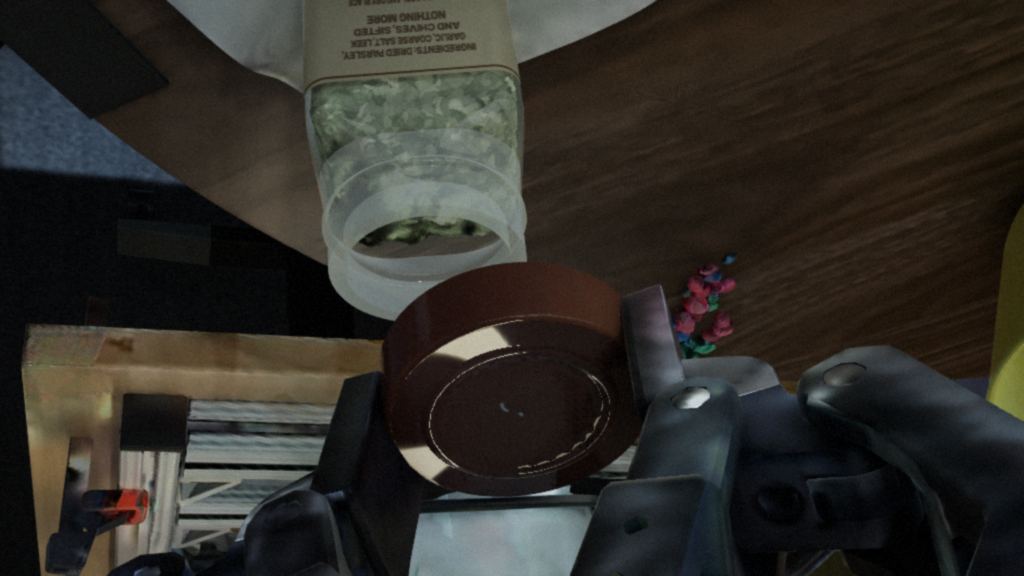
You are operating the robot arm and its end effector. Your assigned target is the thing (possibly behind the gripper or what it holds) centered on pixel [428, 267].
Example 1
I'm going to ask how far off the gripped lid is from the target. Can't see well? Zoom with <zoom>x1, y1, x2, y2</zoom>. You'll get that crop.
<zoom>190, 0, 710, 520</zoom>
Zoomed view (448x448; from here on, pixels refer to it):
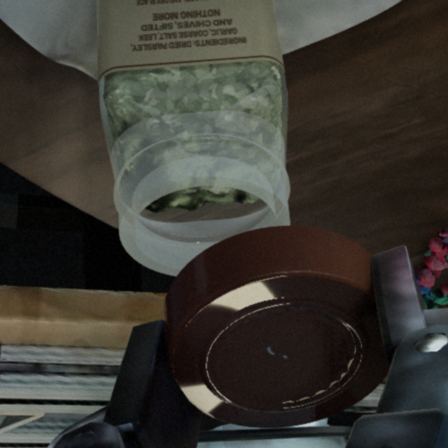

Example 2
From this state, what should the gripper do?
Tilt the gripped lid's back end 12 degrees away from the viewer, pivoting on its leading end. Shift the gripped lid 13.0 mm to the left and 10.0 mm away from the viewer. Then slide it straight on.

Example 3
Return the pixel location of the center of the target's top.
(205,230)

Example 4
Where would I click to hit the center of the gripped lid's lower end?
(277,310)

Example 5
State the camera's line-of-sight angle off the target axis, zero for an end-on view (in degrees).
54 degrees

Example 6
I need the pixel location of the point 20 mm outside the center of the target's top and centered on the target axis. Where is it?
(212,308)

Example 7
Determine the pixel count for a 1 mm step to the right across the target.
4.6

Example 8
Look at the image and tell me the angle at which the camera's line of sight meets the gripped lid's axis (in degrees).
47 degrees

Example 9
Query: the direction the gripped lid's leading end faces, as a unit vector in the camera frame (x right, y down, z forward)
[-0.13, -0.68, 0.73]

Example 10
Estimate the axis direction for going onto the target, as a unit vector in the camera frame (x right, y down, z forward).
[-0.11, -0.82, 0.56]

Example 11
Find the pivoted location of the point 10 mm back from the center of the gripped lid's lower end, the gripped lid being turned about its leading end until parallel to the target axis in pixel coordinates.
(283,354)

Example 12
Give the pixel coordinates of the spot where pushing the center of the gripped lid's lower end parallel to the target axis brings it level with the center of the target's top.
(262,197)

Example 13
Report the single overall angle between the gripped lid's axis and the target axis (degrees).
12 degrees
